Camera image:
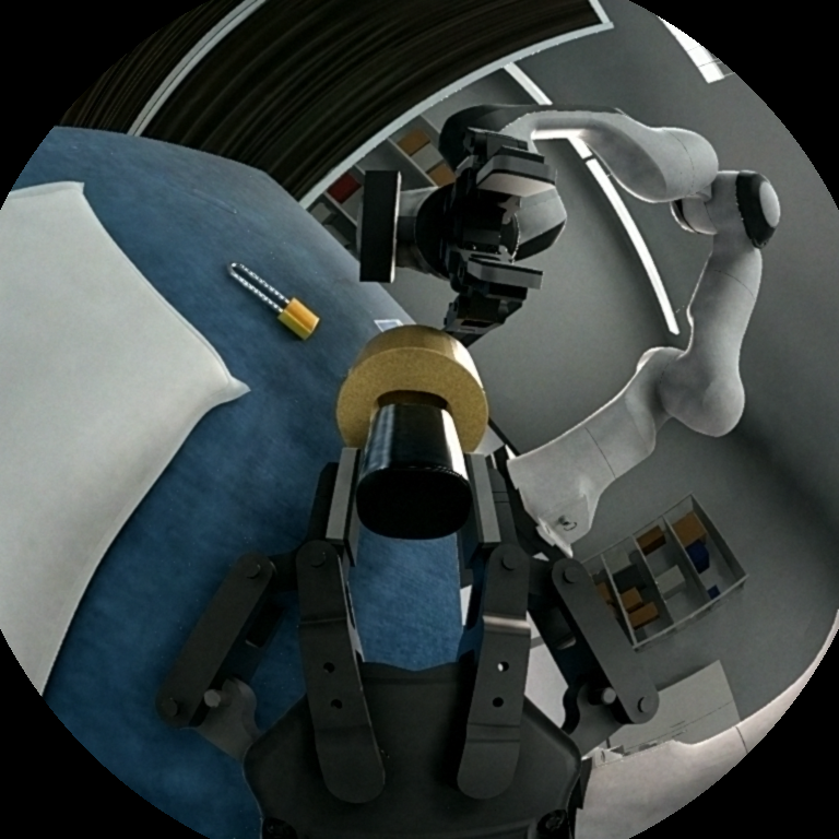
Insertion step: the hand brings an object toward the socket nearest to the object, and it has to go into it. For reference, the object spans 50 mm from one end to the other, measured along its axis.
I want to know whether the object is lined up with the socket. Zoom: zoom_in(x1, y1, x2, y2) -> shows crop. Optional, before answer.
zoom_in(250, 320, 510, 580)
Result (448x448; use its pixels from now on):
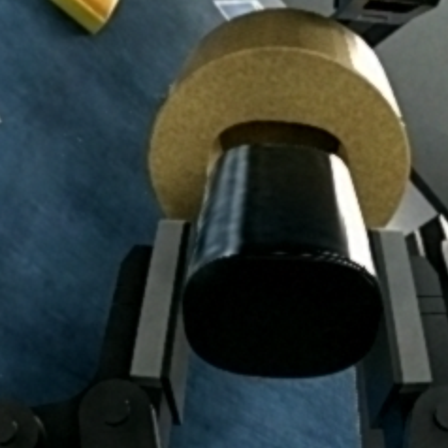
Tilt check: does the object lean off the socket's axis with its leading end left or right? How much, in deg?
2° left
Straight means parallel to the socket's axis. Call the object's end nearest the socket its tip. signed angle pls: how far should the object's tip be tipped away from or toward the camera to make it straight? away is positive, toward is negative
-7°
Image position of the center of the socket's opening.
(278, 174)
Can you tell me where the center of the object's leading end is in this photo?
(278, 199)
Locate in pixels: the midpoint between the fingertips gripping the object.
(279, 272)
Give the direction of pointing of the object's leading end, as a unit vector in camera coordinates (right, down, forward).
[-0.04, -0.42, 0.91]
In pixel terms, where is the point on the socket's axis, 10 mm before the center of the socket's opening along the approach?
(277, 194)
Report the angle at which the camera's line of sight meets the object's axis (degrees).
28
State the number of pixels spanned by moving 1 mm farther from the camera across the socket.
3.0
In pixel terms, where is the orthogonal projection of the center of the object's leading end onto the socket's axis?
(276, 201)
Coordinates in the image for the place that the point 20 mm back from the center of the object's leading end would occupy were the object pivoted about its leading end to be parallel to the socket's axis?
(276, 248)
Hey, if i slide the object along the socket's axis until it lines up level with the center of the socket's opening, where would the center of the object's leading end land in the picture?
(279, 173)
